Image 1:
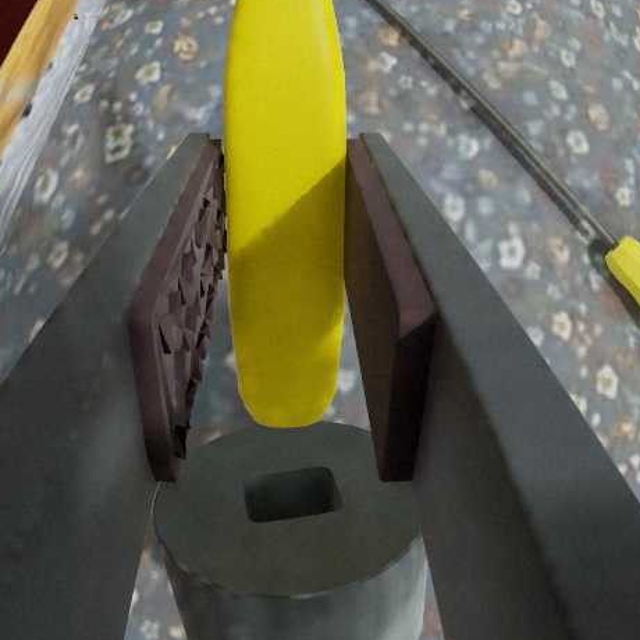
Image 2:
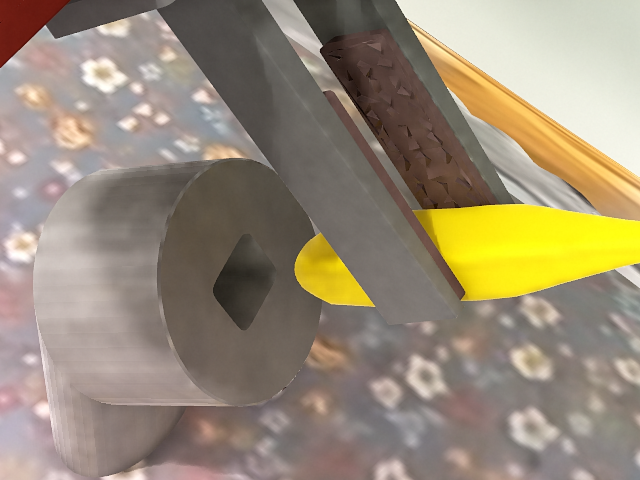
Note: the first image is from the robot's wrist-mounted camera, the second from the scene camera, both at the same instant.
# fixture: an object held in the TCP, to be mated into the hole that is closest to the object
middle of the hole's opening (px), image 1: (291, 493)
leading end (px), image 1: (287, 411)
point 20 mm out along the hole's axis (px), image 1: (283, 416)
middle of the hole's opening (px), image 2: (245, 281)
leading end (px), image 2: (313, 264)
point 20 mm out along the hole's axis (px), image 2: (310, 279)
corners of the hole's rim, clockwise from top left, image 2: (245, 228), (279, 272), (244, 335), (209, 291)
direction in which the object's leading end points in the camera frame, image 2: [-0.71, 0.05, 0.71]
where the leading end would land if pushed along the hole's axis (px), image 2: (233, 267)
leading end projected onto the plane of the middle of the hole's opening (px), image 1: (296, 509)
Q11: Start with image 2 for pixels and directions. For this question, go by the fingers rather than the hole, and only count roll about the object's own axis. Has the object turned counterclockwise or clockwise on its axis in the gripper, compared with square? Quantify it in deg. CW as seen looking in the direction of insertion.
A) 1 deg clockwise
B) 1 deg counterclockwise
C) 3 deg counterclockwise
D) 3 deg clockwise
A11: C
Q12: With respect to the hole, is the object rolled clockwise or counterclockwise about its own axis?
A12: clockwise
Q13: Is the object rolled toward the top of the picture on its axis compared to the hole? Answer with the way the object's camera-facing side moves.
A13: yes
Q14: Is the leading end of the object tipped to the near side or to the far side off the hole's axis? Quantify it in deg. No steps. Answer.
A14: 5 deg to the far side
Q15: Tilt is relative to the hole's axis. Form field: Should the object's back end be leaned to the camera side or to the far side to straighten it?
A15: The back end should be leaned 5° to the far side.
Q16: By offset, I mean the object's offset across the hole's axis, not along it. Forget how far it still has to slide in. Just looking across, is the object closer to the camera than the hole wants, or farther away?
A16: closer
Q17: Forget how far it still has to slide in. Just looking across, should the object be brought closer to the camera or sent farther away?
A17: farther away
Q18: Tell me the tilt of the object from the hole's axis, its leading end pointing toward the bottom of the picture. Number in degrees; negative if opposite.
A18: 1
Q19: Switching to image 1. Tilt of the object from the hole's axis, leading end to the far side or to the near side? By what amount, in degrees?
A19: 4 deg to the far side
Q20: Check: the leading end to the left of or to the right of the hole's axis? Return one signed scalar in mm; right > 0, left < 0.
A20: 1
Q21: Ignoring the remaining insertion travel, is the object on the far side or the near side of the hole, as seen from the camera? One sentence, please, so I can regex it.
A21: It is on the near side.
